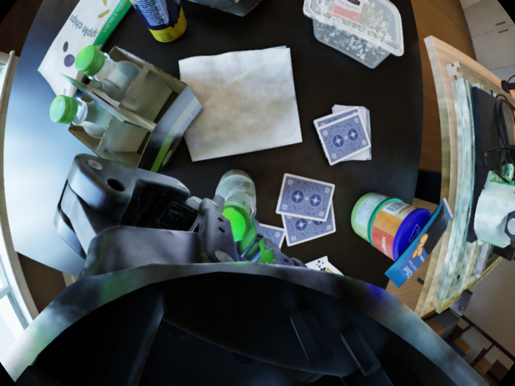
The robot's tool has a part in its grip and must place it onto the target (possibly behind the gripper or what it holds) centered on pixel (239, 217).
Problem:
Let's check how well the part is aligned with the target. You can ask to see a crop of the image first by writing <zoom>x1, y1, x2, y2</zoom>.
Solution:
<zoom>170, 160, 270, 260</zoom>
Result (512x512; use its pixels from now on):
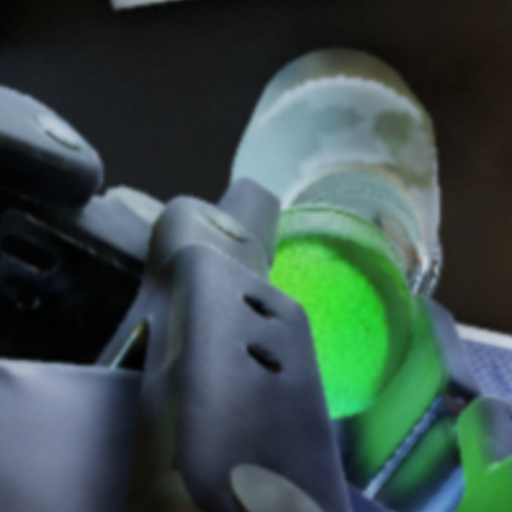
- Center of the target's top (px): [357, 295]
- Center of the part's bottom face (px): [315, 292]
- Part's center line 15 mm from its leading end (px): [317, 325]
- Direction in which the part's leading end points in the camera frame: [-0.13, -0.17, 0.98]
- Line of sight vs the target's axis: 17 degrees
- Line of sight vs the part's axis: 17 degrees
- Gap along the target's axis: 5.7 mm
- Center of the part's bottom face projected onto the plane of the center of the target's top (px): [315, 281]

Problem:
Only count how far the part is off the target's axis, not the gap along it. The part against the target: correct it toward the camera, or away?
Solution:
away

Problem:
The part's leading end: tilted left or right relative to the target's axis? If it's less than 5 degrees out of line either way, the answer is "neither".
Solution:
neither

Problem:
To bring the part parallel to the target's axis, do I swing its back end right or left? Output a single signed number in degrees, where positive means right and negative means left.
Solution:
-1

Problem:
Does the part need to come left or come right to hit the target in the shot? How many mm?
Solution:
Right, 5.9 mm

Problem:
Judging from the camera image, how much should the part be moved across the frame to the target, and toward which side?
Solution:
5.9 mm toward the right
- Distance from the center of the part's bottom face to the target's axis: 6.5 mm
